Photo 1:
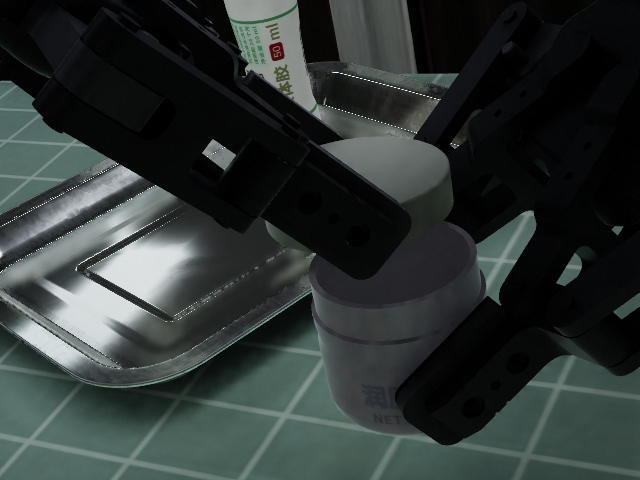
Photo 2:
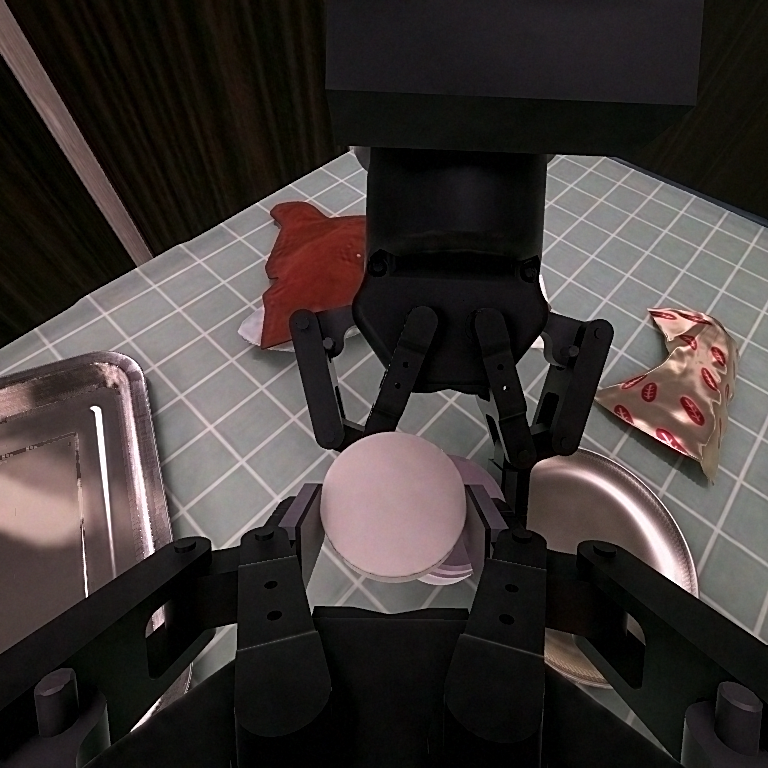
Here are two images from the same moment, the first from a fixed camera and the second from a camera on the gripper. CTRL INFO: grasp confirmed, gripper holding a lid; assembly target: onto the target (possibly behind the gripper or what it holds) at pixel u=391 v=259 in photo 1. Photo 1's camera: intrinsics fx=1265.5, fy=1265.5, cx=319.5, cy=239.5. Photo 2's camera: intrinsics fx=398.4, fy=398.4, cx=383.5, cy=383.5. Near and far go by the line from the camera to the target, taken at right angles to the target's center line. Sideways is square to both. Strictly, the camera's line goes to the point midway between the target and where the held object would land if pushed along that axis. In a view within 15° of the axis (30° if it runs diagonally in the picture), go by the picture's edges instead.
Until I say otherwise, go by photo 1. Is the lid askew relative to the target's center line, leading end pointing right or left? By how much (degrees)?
left, 3°
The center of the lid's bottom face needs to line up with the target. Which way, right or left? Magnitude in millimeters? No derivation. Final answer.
right, 6.1 mm
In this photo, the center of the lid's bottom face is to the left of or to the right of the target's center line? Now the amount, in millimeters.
left, 6.1 mm
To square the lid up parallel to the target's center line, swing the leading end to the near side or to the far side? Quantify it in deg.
far side, 4°
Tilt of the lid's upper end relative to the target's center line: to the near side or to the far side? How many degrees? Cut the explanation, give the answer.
far side, 4°
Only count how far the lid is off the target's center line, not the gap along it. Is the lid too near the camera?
No
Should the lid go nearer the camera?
Yes
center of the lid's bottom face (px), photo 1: (359, 210)
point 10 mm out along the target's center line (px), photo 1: (385, 227)
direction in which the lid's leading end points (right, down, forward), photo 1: [0.15, 0.89, 0.44]
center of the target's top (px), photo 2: (450, 508)
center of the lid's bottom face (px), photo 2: (393, 506)
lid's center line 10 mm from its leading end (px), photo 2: (392, 497)
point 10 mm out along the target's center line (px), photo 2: (455, 501)
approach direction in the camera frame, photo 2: [-0.04, 0.52, 0.85]
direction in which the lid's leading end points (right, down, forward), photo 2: [0.03, 0.57, 0.82]
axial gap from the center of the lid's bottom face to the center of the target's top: 4.3 mm
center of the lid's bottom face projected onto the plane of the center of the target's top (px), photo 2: (392, 509)
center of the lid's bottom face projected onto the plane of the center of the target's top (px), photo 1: (361, 223)
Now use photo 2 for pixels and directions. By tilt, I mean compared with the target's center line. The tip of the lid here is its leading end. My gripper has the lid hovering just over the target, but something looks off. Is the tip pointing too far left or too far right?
Too far right.
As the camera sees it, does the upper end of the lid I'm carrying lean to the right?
No
